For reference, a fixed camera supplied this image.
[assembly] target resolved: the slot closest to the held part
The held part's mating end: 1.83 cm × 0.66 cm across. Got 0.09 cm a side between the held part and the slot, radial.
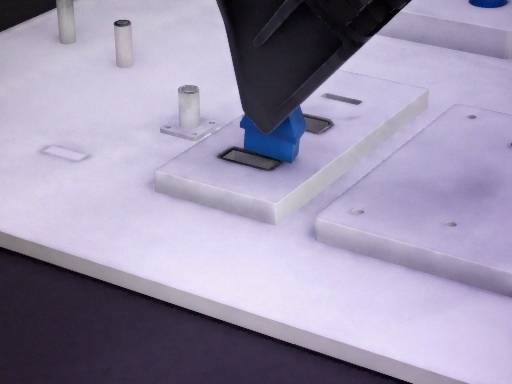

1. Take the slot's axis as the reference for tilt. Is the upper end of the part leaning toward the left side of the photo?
No

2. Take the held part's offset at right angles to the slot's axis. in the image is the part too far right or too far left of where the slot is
too far right

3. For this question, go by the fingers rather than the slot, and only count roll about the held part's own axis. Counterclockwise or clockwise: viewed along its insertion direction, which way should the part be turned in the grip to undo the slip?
It should be turned clockwise in the grip.

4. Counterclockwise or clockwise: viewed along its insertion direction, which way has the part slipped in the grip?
It has slipped counterclockwise in the grip.

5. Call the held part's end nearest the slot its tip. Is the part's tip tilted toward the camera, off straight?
No.

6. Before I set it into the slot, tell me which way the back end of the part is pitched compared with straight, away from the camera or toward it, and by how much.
Toward the camera by 13°

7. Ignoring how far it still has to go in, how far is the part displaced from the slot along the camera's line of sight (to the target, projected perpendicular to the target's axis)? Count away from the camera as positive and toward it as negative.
-1 mm

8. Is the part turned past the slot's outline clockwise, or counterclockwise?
counterclockwise
